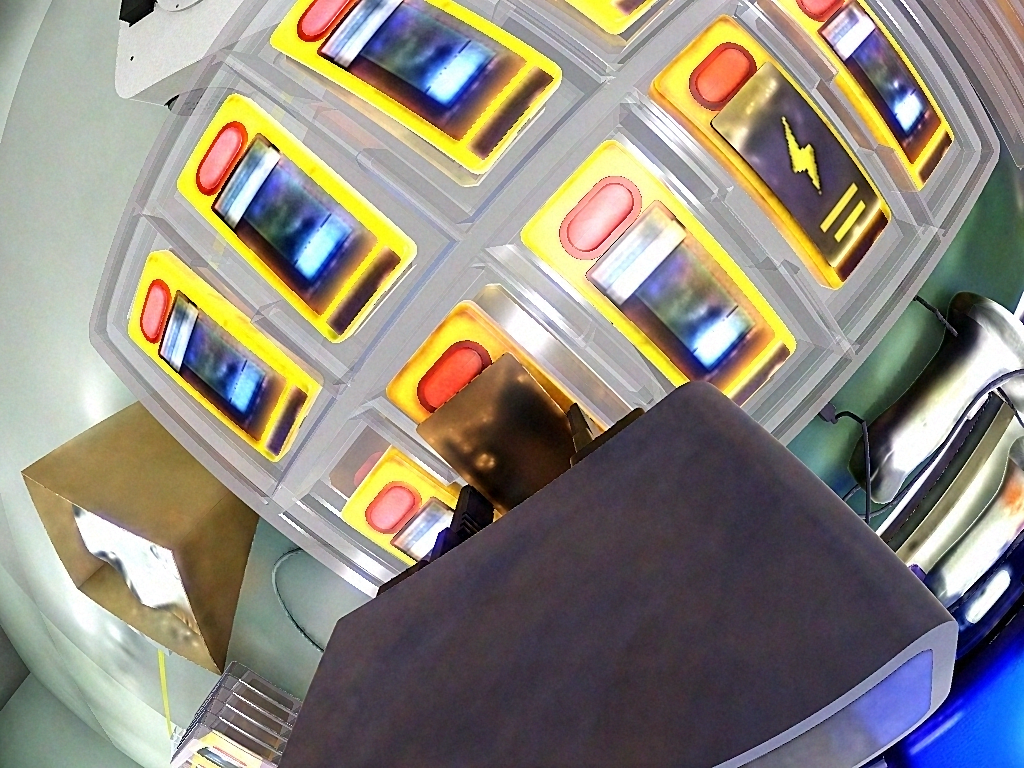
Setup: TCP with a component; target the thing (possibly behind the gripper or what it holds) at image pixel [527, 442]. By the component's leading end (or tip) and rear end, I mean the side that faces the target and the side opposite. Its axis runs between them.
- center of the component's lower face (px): (526, 460)
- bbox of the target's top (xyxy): [380, 299, 662, 551]
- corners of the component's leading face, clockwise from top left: (414, 427), (508, 349), (630, 488), (539, 547)
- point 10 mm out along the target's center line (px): (526, 453)
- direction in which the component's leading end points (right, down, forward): [0.03, -0.34, 0.94]
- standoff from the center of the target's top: 9 mm
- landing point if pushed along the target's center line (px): (526, 451)

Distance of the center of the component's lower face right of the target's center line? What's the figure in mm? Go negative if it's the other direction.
0

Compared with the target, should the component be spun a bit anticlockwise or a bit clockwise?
anticlockwise

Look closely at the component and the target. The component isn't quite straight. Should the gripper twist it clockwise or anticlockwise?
anticlockwise

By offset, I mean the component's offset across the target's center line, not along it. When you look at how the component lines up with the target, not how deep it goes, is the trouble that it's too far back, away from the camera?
Yes
